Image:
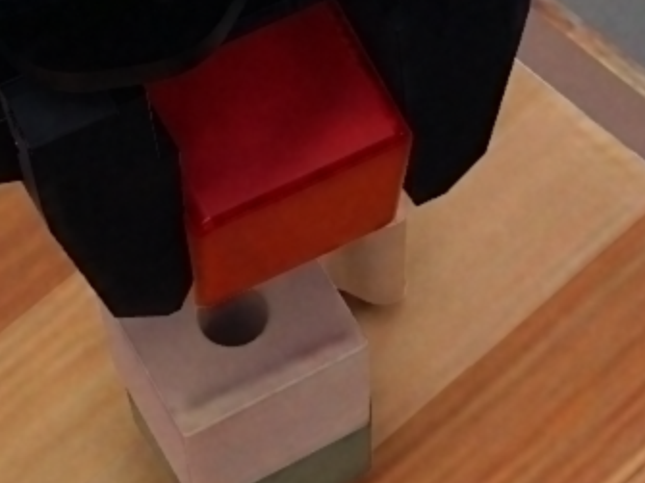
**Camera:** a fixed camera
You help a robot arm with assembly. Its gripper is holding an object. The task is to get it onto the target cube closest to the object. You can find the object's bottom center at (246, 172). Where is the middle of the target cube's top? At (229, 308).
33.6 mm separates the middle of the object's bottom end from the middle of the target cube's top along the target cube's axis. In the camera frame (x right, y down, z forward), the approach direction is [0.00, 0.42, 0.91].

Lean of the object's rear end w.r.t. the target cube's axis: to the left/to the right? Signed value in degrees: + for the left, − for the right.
-4
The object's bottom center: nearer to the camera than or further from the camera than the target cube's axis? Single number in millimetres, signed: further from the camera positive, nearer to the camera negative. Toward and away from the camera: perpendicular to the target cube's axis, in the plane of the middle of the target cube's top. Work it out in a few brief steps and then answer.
Bottom at (246, 172), target cube at (229, 308)
Gap along the axis ≈ 33.6 mm
Pushed straight on, it lands at (259, 290)
Its miss has a component of 14.7 px further from the camera
Scale that way ≈ 6.19 px/mm
Offset = 14.7 / 6.19 = 2.4 mm
Answer: 2.4
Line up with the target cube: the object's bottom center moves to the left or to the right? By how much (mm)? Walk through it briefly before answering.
Bottom at (246, 172), target cube at (229, 308)
Gap along the axis ≈ 33.6 mm
Pushed straight on, it lands at (259, 290)
Its miss has a component of 31.9 px to the right
Scale that way ≈ 6.98 px/mm
Offset = 31.9 / 6.98 = 4.6 mm
Answer: 4.6 mm left
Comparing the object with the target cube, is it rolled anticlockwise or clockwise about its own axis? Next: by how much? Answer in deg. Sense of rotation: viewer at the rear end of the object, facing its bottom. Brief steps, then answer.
Across its bottom, its midline runs from (146, 217) to (344, 127)
Matched to the target cube, that would run from (148, 219) to (343, 125)
So it's rolled about 1° clockwise
Answer: 1° clockwise
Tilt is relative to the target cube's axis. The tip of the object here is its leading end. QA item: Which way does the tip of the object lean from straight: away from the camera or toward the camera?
The tip leans 8° away from the camera.
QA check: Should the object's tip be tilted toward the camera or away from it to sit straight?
The tip should be tilted 8° toward the camera.
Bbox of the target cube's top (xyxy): [88, 185, 373, 438]
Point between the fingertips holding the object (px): (268, 197)
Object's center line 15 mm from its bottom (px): (249, 125)
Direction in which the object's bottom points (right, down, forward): [-0.08, 0.30, 0.95]
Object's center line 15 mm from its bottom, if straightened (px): (239, 111)
